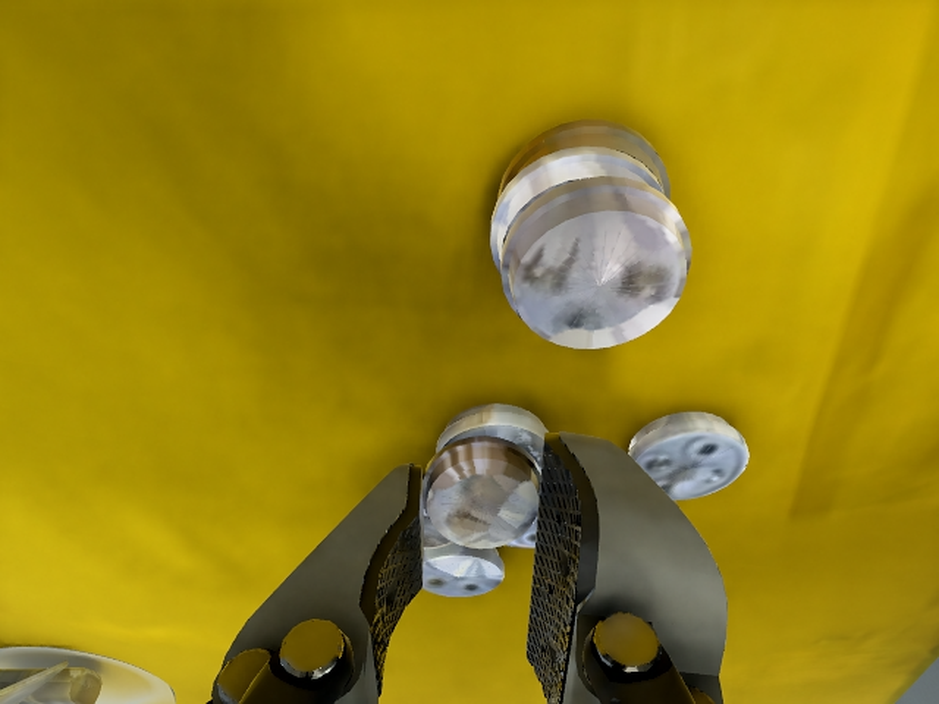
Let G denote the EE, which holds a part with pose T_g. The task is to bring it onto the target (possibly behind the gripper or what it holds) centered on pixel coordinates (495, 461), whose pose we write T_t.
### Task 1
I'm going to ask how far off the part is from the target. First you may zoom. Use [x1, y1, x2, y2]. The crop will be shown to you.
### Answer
[370, 350, 640, 620]
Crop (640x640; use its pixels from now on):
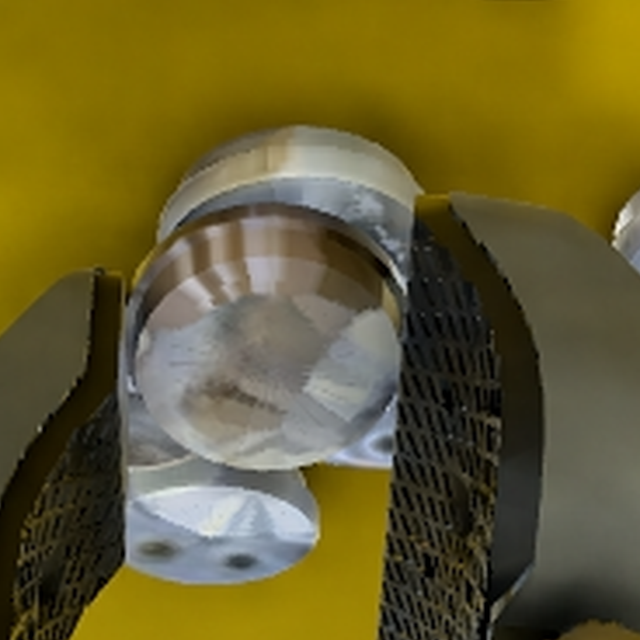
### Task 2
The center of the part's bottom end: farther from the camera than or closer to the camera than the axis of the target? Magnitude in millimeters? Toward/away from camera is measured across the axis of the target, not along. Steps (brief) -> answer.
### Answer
Leading end at (266,320), target at (298,263)
Gap along the axis ≈ 4.1 mm
Pushed straight on, it lands at (265,283)
Its miss has a component of 19.1 px farther from the camera
Scale that way ≈ 6.47 px/mm
Offset = 19.1 / 6.47 = 3.0 mm
Answer: 3.0 mm farther
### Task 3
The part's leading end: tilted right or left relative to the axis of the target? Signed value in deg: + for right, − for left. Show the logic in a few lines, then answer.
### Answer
Leading end at (266,320)
10 mm back along its center line: (269,393)
If it were straight, that would be at (267,420)
The difference has a component of 2.6 px right
At about 11.79 px/mm, that's 2.6 / 11.79 = 0.2 mm
Its rear end leans asin(0.2 / 10) = 1° that way, so its leading end points left
Answer: -1
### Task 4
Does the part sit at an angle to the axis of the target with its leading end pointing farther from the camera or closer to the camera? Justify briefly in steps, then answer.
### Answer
If it were straight, the part would be seen about 56° from end-on
It's seen about 37° from end-on
Its rear end leans 56 - 37 = 19° closer to the camera, so its leading end points farther from the camera
Answer: farther
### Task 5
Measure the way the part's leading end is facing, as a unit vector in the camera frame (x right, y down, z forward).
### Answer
[-0.01, -0.41, 0.91]
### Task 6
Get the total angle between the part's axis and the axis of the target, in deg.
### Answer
19
